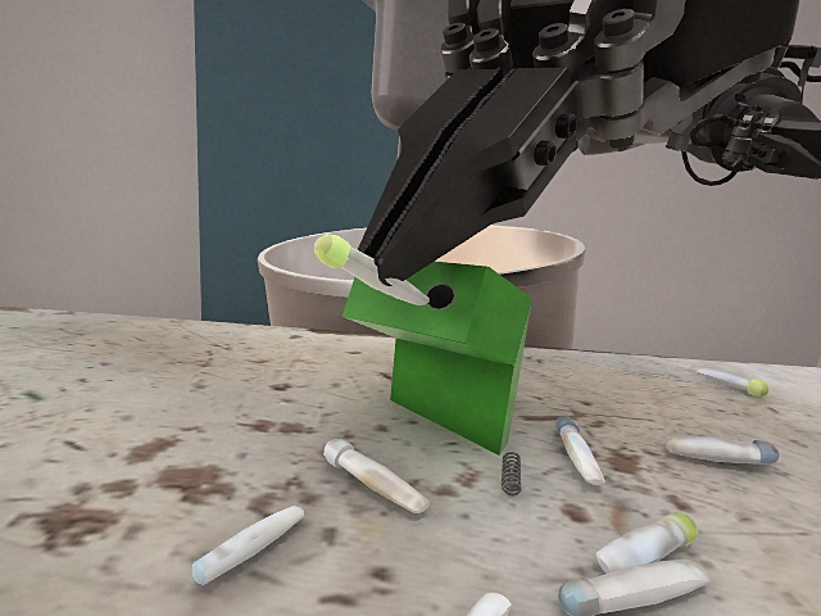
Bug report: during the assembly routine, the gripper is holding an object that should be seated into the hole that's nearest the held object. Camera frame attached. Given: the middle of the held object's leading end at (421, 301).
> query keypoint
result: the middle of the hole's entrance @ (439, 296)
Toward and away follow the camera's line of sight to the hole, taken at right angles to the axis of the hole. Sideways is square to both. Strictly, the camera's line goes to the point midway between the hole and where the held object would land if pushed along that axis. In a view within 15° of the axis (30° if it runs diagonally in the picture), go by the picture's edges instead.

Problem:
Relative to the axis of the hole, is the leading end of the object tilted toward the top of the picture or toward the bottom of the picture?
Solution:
Down
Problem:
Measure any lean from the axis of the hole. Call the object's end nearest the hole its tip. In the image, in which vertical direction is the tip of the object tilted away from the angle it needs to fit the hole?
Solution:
Down
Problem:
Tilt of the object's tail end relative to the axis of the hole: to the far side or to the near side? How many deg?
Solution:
Far side, 5 degrees
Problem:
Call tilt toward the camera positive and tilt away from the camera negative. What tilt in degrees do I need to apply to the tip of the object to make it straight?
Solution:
-5°
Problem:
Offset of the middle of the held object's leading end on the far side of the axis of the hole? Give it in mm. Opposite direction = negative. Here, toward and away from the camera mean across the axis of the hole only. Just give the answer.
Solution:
0.9
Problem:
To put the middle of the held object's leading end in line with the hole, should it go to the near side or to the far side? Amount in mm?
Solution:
Near side, 0.9 mm
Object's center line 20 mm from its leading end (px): (358, 264)
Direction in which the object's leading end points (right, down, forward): [0.63, 0.35, 0.70]
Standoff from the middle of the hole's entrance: 3.7 mm
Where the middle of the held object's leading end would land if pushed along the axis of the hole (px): (431, 306)
